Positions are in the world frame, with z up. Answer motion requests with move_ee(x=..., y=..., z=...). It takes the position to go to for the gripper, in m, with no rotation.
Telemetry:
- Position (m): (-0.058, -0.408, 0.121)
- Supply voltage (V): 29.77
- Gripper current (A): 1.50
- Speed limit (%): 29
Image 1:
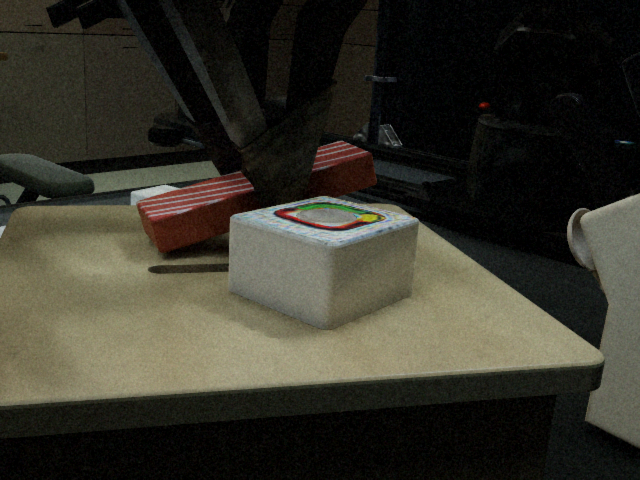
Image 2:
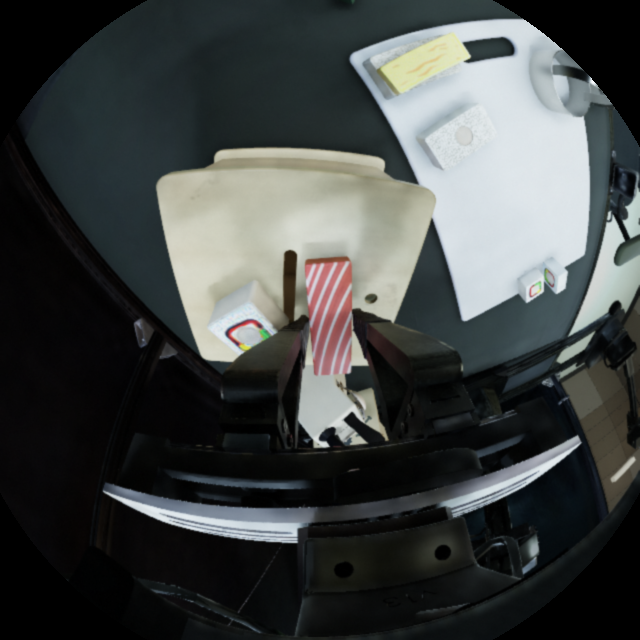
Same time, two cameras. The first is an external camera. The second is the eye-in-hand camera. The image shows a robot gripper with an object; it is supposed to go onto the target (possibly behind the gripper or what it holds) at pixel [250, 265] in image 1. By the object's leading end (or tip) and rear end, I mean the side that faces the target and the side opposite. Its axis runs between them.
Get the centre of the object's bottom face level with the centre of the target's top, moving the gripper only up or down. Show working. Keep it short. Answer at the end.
Now at (-0.058, -0.408, 0.121)
Move by (0.000, 0.000, -0.011)
x: -0.058 + 0.000 = -0.058
y: -0.408 + 0.000 = -0.408
z: 0.121 - 0.011 = 0.110
Answer: move_ee(x=-0.058, y=-0.408, z=0.110)
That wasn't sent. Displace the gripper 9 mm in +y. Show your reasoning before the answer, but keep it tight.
Now at (-0.058, -0.408, 0.121)
Move by (0.000, 0.009, 0.000)
x: -0.058 + 0.000 = -0.058
y: -0.408 + 0.009 = -0.399
z: 0.121 + 0.000 = 0.121
Answer: move_ee(x=-0.058, y=-0.399, z=0.121)
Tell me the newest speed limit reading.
29%
